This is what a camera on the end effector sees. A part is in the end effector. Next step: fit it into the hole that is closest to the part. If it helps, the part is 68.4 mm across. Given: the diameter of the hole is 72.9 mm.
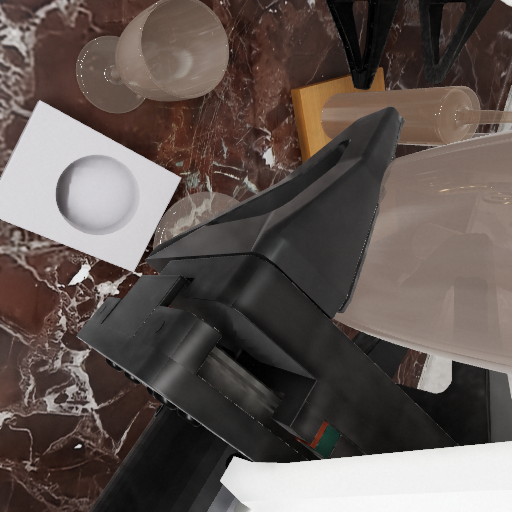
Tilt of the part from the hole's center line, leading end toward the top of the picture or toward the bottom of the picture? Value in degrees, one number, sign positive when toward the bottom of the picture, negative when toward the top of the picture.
14

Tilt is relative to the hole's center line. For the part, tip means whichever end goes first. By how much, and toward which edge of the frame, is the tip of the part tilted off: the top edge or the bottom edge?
14° toward the bottom edge

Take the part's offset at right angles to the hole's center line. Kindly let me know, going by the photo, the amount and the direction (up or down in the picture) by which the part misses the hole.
Down, 6 mm

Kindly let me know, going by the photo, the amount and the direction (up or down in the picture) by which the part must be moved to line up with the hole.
Up, 6 mm

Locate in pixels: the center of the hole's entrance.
(99,195)

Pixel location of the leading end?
(210,249)

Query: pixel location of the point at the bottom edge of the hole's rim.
(103,234)

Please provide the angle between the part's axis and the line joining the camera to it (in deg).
21°

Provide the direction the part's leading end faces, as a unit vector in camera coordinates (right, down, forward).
[-0.45, -0.02, 0.89]

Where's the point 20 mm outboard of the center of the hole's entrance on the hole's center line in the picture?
(102,199)

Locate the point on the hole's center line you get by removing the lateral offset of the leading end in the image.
(153,247)
